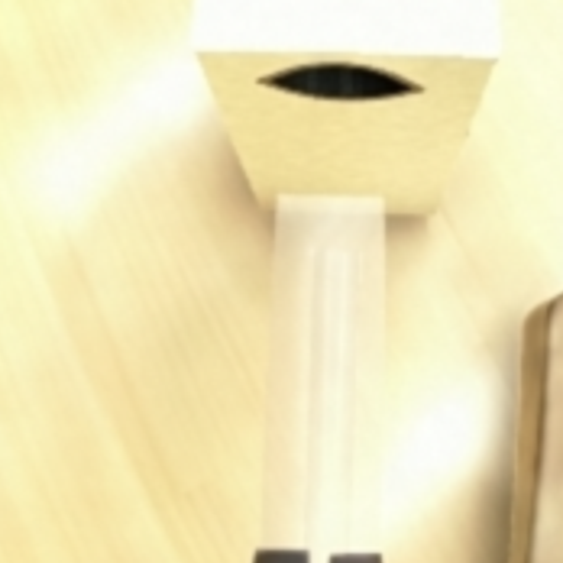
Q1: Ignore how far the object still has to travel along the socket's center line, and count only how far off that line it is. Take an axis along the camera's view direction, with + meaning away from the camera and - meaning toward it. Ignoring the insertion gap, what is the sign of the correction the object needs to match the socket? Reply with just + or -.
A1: -

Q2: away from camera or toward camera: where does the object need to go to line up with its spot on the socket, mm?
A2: toward camera, 5.7 mm

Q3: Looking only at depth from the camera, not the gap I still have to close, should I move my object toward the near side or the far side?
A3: Toward the near side.

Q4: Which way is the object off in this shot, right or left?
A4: It's off to the left.

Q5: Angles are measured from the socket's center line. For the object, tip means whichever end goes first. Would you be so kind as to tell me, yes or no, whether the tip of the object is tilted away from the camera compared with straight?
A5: No

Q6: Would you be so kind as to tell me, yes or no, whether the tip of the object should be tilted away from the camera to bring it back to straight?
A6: Yes
